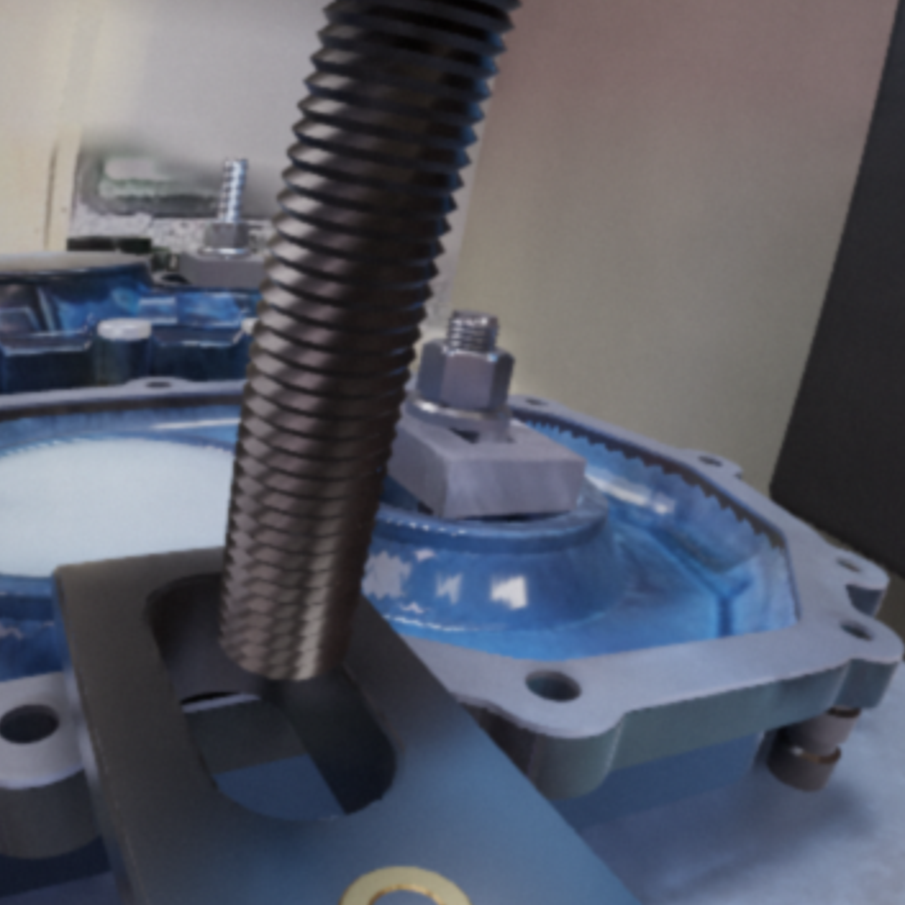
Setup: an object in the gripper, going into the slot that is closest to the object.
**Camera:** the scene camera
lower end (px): [283, 633]
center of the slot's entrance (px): [257, 673]
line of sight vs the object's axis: 50.2°
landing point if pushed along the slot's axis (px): [282, 667]
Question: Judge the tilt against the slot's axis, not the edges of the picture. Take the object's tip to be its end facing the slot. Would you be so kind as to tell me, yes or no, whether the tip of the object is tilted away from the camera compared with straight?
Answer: Yes
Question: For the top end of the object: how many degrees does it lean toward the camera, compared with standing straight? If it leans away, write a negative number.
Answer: +10.3°
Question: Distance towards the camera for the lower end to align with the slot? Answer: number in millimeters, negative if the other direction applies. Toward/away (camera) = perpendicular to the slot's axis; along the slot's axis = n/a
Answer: +1
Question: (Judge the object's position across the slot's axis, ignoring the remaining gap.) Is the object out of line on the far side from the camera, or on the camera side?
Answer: On the far side from the camera, 1 mm.
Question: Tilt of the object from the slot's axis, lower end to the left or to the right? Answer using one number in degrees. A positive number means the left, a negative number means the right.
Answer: +3.7
